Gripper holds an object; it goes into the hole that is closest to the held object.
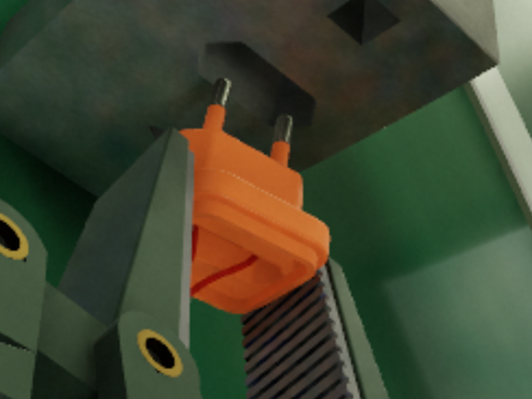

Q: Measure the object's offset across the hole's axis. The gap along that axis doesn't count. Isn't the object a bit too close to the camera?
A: No
